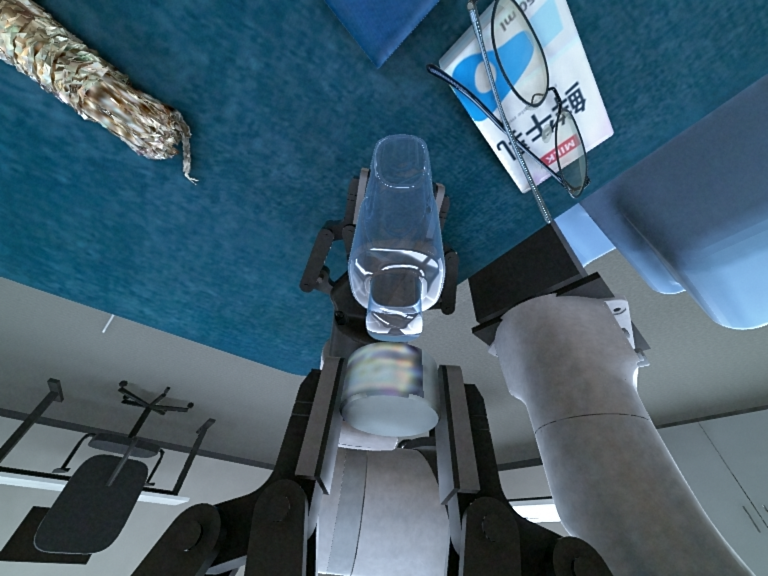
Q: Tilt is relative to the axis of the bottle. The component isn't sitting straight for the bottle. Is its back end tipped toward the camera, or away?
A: Toward

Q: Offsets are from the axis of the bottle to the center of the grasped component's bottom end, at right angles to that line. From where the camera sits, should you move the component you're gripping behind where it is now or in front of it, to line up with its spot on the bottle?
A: Behind

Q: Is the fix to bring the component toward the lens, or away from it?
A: Away from the lens, 7 mm.
